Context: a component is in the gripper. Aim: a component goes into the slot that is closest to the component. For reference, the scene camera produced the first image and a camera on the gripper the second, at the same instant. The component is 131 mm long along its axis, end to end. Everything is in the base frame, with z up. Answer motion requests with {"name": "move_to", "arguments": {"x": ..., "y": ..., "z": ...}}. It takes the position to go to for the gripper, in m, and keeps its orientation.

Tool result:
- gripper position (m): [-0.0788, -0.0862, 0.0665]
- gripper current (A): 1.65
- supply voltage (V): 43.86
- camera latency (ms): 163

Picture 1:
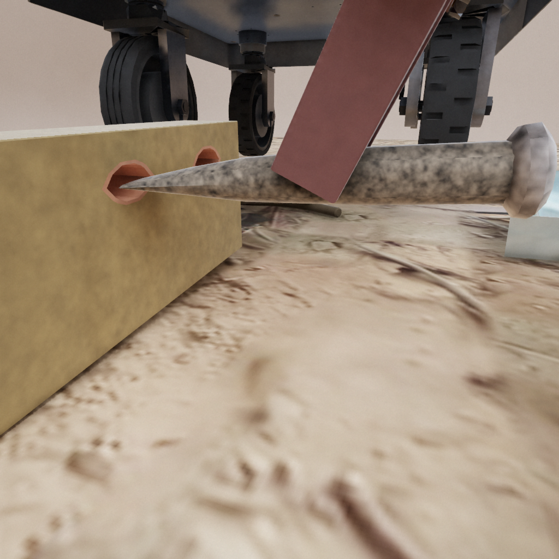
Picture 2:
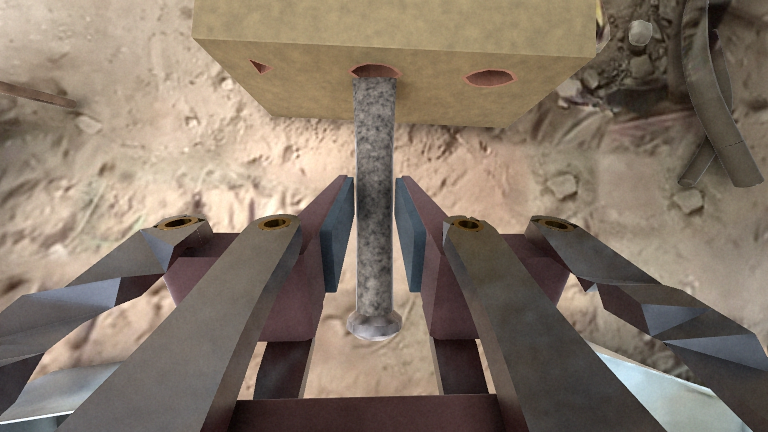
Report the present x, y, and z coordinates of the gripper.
[-0.0788, -0.0862, 0.0665]
